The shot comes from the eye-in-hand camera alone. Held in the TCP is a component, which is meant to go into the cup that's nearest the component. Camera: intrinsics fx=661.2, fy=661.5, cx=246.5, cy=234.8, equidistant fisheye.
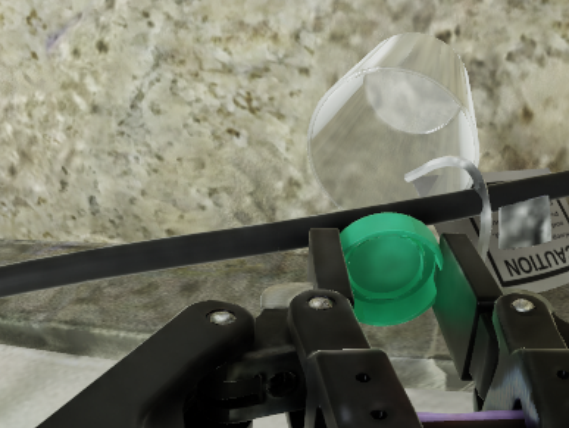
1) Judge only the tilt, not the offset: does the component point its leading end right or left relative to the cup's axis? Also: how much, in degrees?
16.3 degrees left

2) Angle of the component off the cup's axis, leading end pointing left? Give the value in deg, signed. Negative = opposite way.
16.3

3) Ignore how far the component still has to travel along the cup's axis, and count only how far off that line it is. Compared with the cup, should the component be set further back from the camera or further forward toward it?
Further forward

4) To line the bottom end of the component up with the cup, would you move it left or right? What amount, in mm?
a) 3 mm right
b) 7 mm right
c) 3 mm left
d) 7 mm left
d

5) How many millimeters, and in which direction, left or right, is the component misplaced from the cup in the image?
7 mm, right
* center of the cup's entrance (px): [391, 152]
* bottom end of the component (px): [383, 260]
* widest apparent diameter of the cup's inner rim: 165 px
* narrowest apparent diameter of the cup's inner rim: 152 px
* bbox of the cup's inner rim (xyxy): [311, 71, 474, 226]
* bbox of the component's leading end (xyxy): [327, 211, 439, 304]
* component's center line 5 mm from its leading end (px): [386, 271]
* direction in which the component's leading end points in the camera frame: [0.05, -0.54, 0.84]
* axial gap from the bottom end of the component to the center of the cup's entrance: 35 mm
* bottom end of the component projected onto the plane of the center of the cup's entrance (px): [400, 203]
